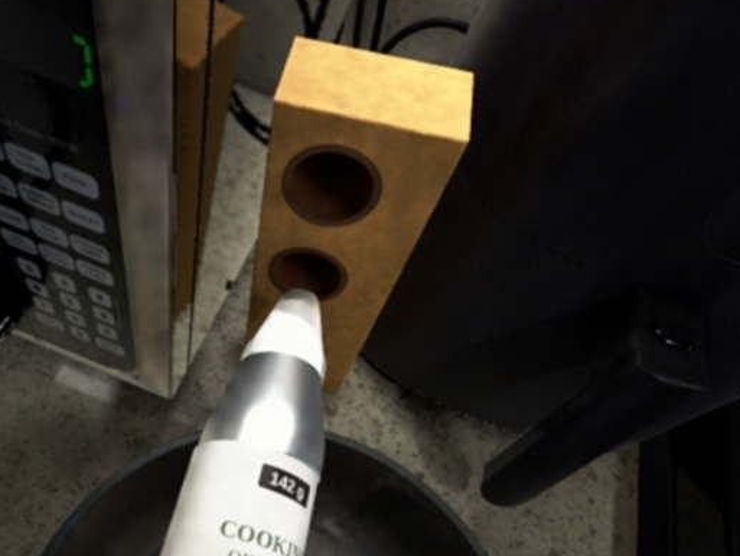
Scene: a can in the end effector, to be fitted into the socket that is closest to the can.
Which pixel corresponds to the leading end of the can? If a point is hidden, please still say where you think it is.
x=301, y=298
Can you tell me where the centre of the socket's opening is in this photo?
x=307, y=276
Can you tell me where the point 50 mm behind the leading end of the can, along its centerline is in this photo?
x=279, y=382
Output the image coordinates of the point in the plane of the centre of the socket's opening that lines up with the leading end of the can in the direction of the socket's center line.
x=309, y=264
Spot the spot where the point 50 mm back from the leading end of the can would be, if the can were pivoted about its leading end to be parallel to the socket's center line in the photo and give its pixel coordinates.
x=281, y=382
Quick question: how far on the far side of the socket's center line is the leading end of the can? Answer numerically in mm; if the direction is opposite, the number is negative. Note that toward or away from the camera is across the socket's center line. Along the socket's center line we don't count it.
-9.0
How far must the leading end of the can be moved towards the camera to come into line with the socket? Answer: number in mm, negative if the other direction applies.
-9.0
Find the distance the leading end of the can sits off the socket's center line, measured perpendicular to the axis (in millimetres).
9.0 mm
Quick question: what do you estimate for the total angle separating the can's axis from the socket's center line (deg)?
1°
